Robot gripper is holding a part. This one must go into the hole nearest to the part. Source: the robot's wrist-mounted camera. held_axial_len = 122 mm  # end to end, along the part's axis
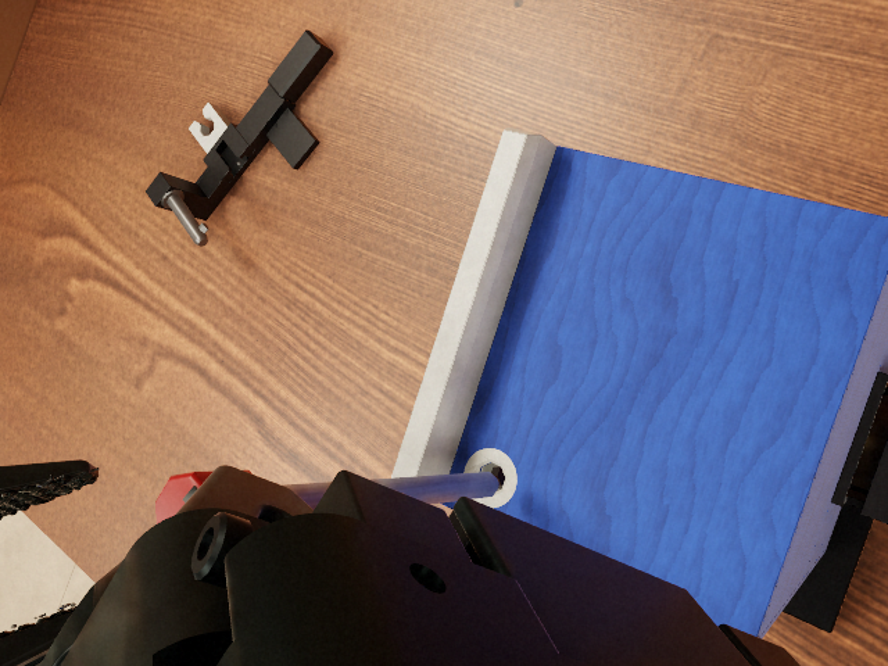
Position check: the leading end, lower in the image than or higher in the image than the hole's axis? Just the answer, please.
lower
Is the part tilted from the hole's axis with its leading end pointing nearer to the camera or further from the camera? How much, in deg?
1° further
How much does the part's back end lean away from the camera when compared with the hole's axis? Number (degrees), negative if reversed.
-1
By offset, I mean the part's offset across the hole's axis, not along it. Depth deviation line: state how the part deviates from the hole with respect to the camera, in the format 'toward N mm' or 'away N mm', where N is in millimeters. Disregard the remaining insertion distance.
toward 5.8 mm
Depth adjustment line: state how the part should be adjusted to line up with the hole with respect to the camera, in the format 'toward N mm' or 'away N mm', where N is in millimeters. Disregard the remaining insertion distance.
away 5.8 mm
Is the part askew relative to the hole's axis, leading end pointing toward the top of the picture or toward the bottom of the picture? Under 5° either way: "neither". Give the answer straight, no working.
neither
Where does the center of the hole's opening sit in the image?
(489, 478)
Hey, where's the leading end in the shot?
(493, 484)
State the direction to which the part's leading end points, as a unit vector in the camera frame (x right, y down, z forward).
[0.47, 0.12, 0.87]
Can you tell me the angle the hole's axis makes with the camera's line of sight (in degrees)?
26
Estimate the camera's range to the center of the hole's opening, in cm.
26.1 cm
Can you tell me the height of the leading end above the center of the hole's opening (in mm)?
9.7
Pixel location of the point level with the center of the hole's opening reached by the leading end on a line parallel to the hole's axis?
(508, 482)
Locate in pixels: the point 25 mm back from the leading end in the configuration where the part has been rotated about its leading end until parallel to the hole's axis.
(452, 489)
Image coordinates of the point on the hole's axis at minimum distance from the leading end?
(475, 479)
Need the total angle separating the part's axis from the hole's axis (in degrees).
1
